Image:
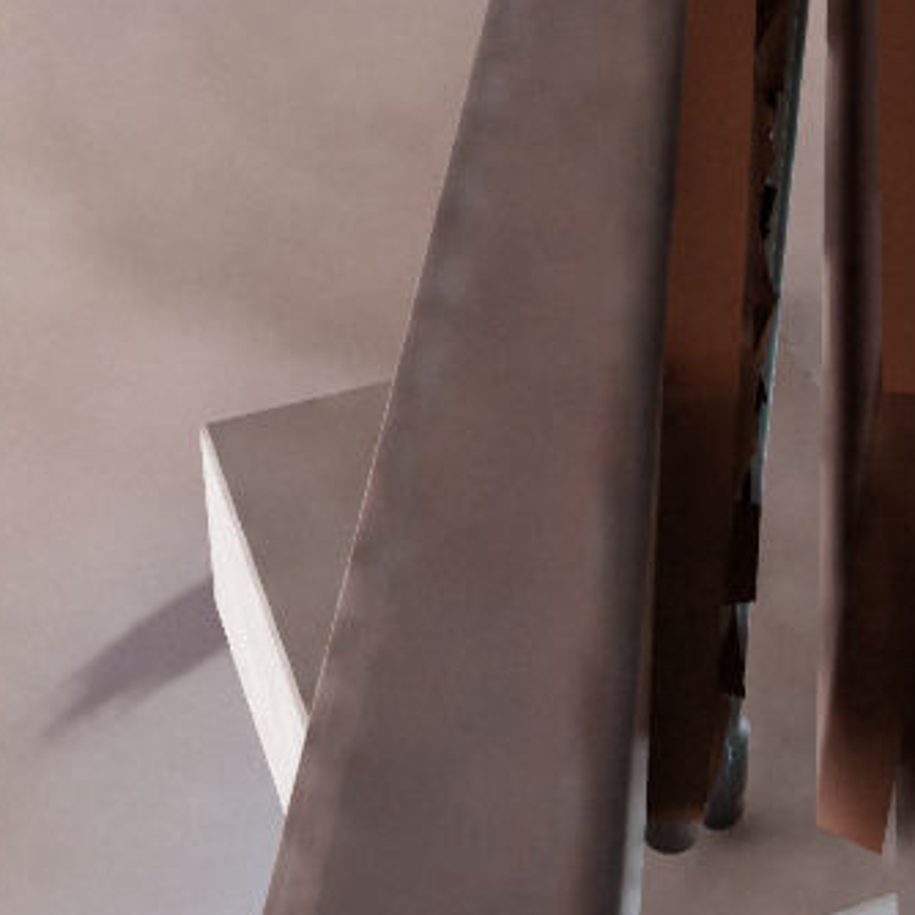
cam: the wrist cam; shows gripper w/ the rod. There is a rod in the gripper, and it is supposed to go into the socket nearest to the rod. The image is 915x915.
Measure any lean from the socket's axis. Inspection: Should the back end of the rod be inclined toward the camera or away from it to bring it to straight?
The back end should be inclined 10° away from the camera.
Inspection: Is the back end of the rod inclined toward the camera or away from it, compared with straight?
The back end is inclined 10° toward the camera.
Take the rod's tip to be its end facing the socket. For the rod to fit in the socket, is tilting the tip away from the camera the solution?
No
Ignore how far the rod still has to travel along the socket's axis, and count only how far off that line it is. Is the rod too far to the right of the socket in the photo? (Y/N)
Y
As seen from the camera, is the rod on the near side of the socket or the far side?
far
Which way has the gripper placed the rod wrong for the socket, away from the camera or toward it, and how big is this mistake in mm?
Away from the camera, 1.5 mm.
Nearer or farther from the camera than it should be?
farther
